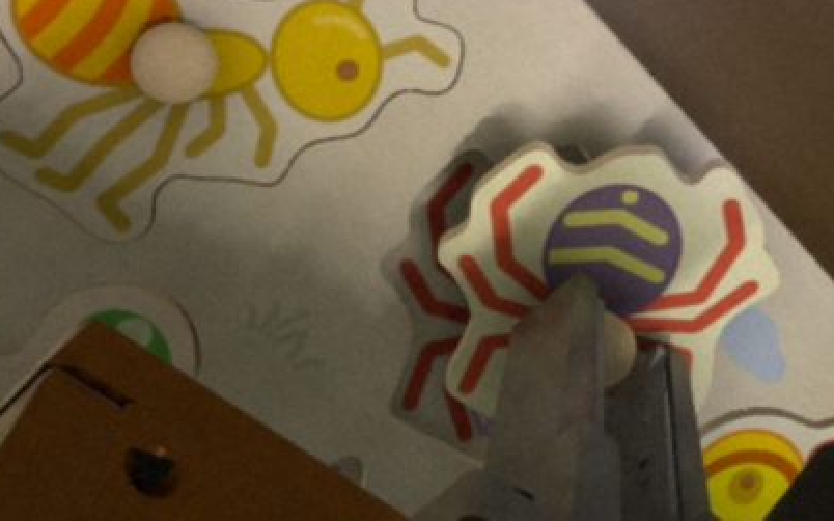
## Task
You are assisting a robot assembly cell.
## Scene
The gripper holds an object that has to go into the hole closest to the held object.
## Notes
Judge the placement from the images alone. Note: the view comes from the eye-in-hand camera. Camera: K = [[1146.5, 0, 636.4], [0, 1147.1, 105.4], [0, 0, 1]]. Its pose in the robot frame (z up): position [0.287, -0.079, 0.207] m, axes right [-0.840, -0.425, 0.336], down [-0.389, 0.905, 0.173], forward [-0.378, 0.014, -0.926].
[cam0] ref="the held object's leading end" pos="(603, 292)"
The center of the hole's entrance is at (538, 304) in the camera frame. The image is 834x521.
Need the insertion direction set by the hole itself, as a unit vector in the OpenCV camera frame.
[-0.34, -0.17, 0.93]

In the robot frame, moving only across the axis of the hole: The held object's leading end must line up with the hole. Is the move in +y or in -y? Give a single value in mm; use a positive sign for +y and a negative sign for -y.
9.5

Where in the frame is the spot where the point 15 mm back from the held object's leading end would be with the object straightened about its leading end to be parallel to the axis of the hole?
(631, 322)

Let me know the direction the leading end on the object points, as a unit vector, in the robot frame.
[-0.10, -0.34, -0.94]

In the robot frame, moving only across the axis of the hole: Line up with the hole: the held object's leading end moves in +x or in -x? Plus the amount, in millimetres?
+x, 3.8 mm

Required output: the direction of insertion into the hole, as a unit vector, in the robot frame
[0.00, 0.00, -1.00]

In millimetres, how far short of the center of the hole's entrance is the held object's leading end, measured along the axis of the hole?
16.1 mm

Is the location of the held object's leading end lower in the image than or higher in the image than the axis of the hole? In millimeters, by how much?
higher, 6.8 mm

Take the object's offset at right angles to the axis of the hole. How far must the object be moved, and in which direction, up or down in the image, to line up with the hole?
6.8 mm down

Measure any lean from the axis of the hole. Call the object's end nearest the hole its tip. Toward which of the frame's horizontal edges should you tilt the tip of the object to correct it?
Toward the bottom edge

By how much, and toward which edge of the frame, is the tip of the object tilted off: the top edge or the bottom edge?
15° toward the top edge

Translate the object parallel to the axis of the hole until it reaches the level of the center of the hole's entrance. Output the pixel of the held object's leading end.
(577, 265)

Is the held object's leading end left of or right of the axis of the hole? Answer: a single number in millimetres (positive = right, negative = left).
7.7

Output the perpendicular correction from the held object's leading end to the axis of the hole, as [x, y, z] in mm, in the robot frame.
[3.8, 9.5, 0.0]

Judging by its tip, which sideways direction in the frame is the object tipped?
Right

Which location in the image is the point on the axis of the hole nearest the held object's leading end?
(562, 334)
